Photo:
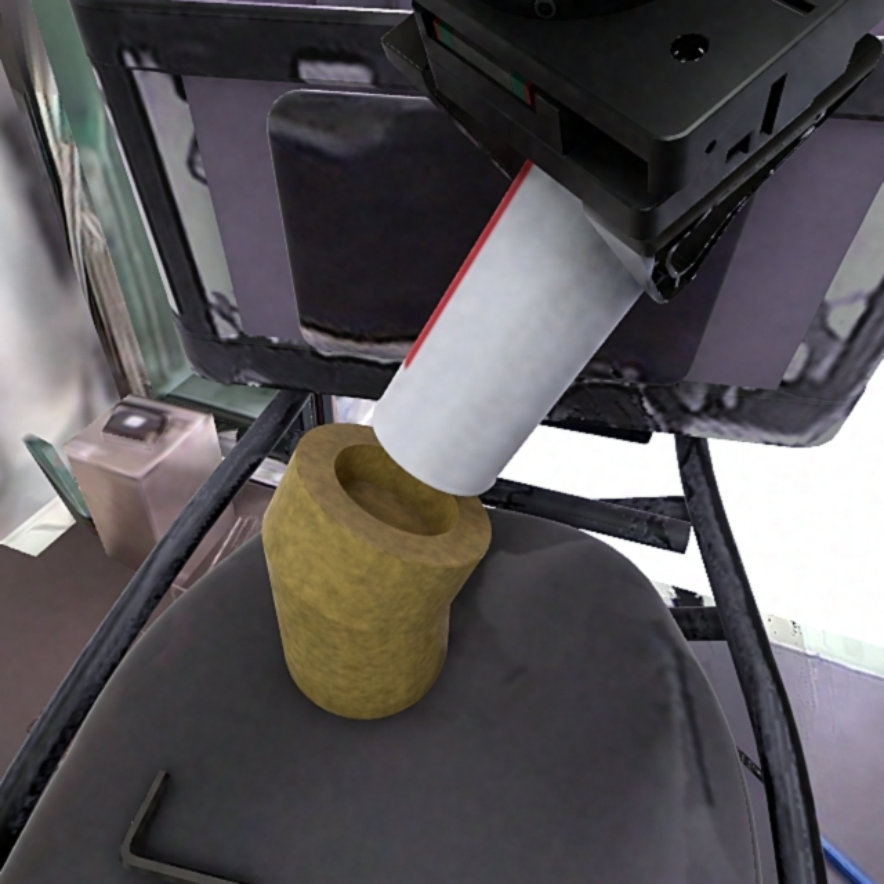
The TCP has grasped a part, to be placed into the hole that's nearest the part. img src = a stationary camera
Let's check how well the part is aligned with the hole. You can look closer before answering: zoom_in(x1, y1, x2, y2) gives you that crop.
zoom_in(220, 50, 750, 580)
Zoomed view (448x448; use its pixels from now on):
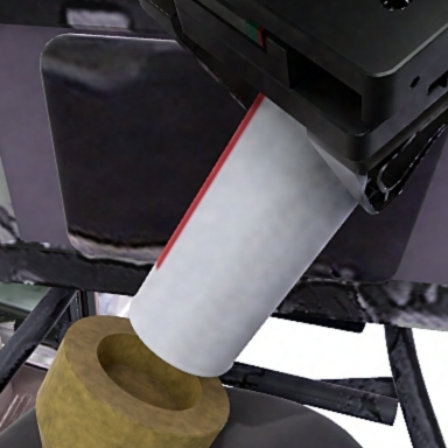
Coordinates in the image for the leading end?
(181, 333)
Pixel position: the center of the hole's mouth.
(150, 369)
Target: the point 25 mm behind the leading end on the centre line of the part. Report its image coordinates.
(211, 290)
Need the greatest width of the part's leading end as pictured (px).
120
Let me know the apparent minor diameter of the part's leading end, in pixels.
59
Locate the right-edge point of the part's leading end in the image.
(230, 366)
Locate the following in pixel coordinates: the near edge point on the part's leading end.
(165, 361)
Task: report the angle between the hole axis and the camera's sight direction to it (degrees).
60
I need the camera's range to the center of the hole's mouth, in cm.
25.7 cm
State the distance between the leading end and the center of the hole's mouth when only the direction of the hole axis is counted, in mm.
24.3
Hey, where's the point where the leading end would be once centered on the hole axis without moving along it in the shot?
(174, 327)
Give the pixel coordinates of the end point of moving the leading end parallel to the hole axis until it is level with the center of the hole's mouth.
(156, 375)
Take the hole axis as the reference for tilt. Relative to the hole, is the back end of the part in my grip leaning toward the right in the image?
Yes
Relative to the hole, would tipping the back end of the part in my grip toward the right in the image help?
No
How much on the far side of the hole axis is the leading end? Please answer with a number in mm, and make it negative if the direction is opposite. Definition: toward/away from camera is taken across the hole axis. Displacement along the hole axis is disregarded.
-1.8
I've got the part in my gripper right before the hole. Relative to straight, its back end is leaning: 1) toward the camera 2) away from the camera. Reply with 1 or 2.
1
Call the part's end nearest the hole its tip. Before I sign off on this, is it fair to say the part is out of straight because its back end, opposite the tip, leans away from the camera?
No
